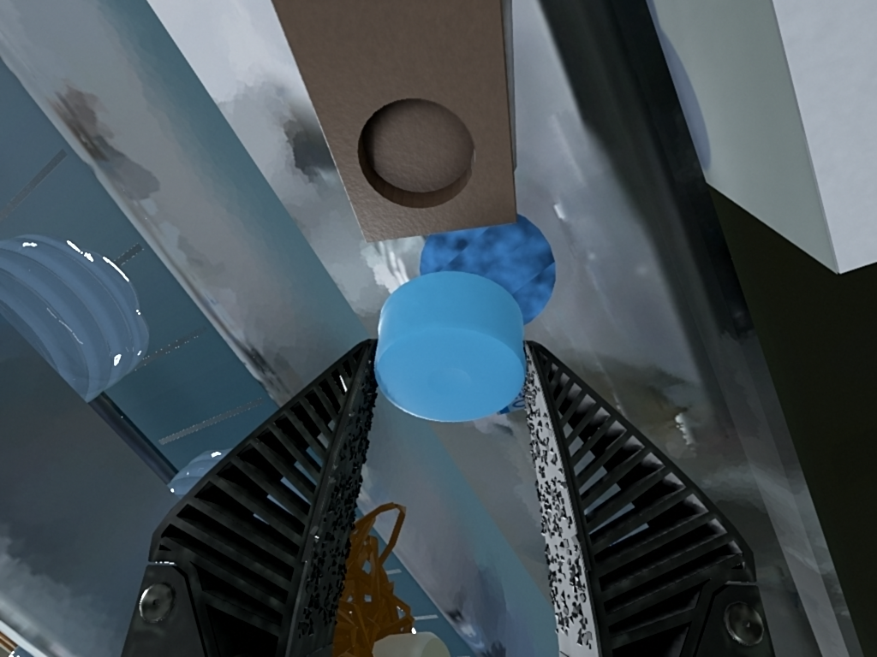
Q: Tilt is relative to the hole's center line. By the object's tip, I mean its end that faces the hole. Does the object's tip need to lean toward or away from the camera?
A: It needs to lean toward the camera.
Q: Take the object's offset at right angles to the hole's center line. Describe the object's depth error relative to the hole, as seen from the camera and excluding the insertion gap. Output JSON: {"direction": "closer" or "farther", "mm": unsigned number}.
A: {"direction": "farther", "mm": 7}
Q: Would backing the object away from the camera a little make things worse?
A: Yes
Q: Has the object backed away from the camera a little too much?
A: Yes
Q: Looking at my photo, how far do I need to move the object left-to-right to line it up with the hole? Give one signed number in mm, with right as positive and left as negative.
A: -12 mm
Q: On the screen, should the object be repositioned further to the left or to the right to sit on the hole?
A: It should be repositioned further to the left.
